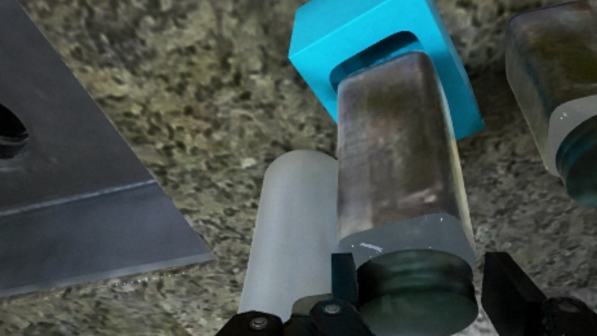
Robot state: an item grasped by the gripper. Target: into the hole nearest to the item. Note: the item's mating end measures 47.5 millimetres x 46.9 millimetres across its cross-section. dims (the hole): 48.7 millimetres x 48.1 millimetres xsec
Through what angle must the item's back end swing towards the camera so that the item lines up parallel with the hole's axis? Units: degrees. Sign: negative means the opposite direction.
7
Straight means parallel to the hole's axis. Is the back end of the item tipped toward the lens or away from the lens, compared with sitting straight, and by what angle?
Away from the lens, 7°
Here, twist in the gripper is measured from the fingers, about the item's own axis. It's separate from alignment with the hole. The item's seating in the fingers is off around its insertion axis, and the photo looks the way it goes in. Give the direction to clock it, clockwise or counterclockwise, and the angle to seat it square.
clockwise, 26°
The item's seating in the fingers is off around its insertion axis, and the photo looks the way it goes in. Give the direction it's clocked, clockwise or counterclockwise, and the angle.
counterclockwise, 26°
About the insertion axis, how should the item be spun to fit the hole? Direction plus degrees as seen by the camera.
CCW 6°
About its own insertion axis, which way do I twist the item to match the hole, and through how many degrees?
Counterclockwise, through 6 degrees.
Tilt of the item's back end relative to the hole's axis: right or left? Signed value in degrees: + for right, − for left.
0
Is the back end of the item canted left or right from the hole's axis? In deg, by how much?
0°
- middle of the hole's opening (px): (387, 87)
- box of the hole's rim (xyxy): [321, 23, 450, 139]
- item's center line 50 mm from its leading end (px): (404, 173)
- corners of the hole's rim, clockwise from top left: (321, 72), (411, 23), (450, 101), (368, 139)
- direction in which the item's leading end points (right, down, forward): [-0.02, -0.80, 0.60]
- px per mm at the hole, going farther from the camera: 1.7
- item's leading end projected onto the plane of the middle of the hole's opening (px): (392, 86)
